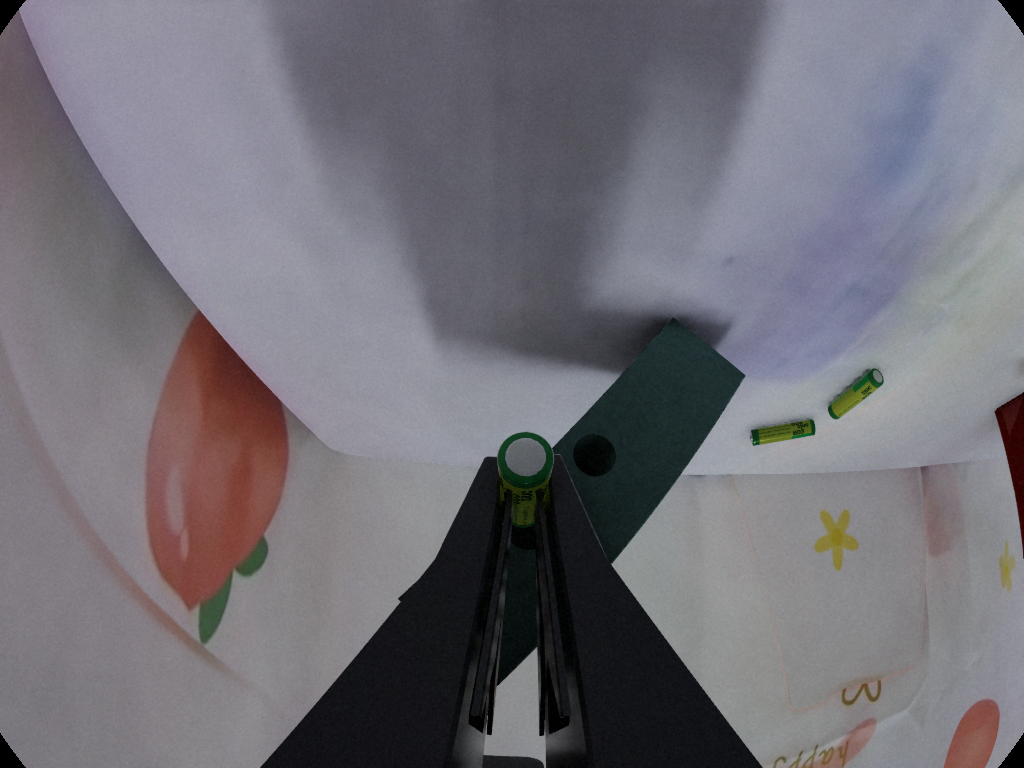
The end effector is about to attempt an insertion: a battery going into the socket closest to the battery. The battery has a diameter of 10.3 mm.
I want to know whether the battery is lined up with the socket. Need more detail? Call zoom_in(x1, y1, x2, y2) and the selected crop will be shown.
zoom_in(450, 440, 600, 590)
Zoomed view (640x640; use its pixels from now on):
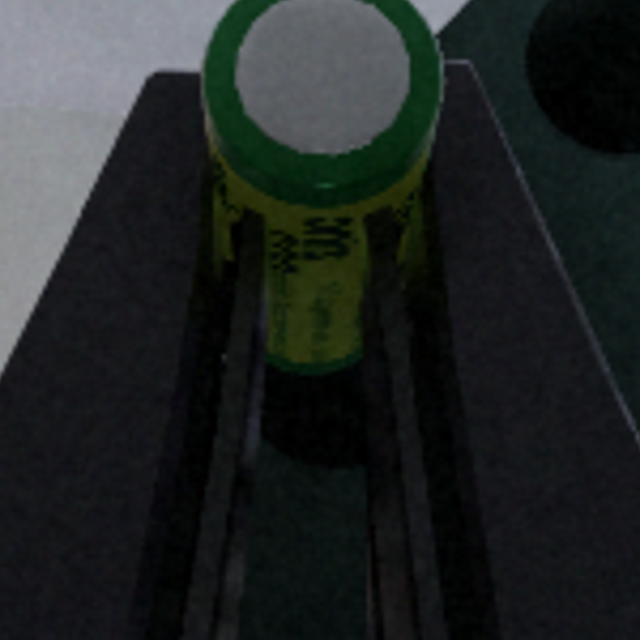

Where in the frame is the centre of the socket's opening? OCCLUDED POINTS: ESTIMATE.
[336, 368]

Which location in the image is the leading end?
[310, 301]

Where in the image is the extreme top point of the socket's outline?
[335, 269]

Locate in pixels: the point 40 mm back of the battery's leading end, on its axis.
[321, 99]

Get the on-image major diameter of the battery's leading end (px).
159 px

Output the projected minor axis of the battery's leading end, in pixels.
151 px

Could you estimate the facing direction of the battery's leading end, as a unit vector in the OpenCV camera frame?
[0.01, 0.50, 0.87]

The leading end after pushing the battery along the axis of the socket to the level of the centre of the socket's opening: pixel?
[310, 301]

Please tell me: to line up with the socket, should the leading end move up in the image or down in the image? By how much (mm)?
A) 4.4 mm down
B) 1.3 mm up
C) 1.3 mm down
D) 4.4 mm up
A

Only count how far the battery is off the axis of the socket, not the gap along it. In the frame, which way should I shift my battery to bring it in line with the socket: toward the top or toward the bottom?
bottom

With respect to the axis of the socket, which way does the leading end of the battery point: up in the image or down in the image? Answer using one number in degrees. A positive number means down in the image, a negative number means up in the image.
1.4

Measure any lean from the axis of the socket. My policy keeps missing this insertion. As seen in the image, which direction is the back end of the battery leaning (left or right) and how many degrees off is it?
Left, 4.0 degrees

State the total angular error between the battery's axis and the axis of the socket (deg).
4.2°
